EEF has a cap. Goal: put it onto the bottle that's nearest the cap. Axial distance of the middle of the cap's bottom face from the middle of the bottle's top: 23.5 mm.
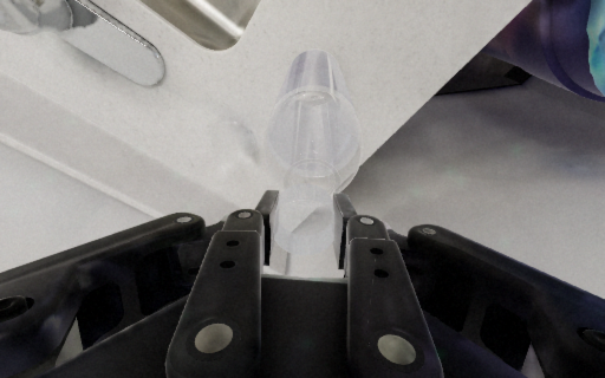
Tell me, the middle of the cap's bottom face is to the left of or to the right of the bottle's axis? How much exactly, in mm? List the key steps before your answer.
Leading end at (304, 210), bottle at (311, 185)
Gap along the axis ≈ 23.5 mm
Pushed straight on, it lands at (306, 184)
Its miss has a component of 5.5 px left
Scale that way ≈ 1.75 px/mm
Offset = 5.5 / 1.75 = 3.1 mm
So: 3.1 mm left
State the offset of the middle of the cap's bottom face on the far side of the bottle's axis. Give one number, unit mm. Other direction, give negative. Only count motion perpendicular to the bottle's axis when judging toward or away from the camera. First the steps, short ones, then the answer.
Leading end at (304, 210), bottle at (311, 185)
Gap along the axis ≈ 23.5 mm
Pushed straight on, it lands at (306, 184)
Its miss has a component of 0.6 px to the near side
Scale that way ≈ 1.45 px/mm
Offset = 0.6 / 1.45 = 0.4 mm
So: -0.4
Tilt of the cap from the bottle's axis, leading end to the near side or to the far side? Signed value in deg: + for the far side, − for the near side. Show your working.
If it were straight, the cap would be seen about 39° from end-on
It's seen about 28° from end-on
Its rear end leans 39 - 28 = 11° to the near side, so its leading end points to the far side
So: 11
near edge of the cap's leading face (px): (305, 183)
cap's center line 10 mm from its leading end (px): (304, 220)
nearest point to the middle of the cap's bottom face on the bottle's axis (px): (311, 211)
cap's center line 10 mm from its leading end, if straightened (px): (304, 224)
